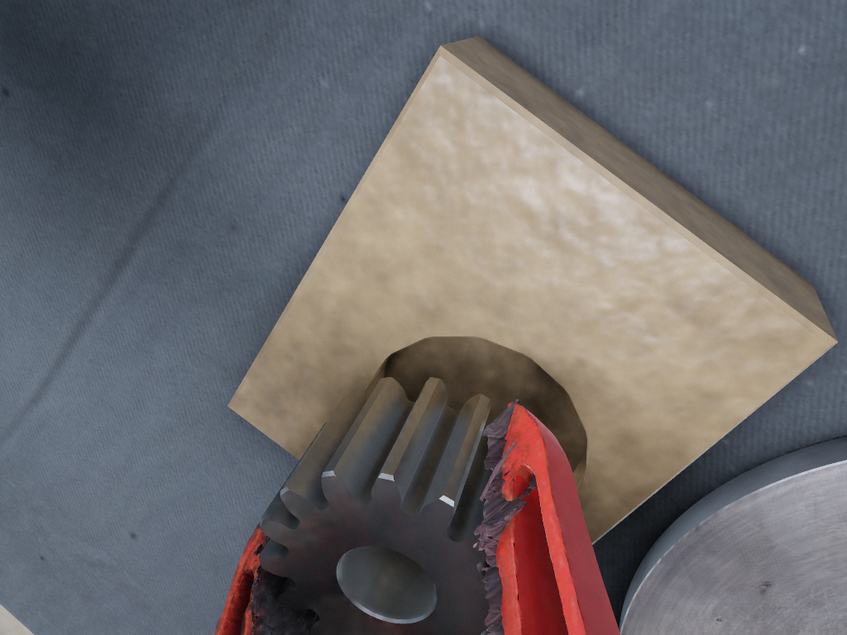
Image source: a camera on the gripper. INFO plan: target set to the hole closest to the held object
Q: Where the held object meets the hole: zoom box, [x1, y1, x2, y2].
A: [230, 145, 720, 635]
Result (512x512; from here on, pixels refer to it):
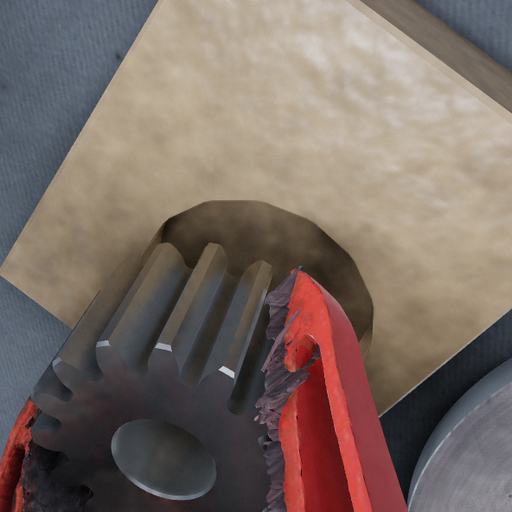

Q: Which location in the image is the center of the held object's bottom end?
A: (210, 345)

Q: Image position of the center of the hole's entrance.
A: (249, 309)

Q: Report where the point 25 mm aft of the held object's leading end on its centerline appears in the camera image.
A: (163, 458)

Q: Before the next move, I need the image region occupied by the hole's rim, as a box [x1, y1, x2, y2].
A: [136, 200, 372, 406]

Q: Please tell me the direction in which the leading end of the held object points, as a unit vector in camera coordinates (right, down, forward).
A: [0.28, -0.46, 0.84]

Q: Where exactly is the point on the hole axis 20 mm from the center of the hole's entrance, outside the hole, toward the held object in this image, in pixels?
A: (216, 380)

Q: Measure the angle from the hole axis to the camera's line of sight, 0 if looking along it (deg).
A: 37°

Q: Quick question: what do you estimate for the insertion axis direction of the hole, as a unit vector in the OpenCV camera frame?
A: [0.31, -0.40, 0.86]

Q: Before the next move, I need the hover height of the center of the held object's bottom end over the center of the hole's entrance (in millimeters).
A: 10 mm

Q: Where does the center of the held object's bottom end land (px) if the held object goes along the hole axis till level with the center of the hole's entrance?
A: (226, 313)

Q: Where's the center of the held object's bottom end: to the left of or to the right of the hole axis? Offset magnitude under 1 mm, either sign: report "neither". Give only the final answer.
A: Left

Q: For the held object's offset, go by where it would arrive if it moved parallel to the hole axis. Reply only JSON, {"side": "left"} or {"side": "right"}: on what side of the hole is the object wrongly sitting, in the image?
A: {"side": "left"}

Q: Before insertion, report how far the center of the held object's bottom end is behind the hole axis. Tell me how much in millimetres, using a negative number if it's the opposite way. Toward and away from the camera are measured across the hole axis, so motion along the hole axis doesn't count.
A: 3

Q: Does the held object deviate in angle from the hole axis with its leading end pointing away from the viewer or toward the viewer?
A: Toward

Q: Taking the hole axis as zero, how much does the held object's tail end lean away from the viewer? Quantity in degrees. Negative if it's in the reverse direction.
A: 2
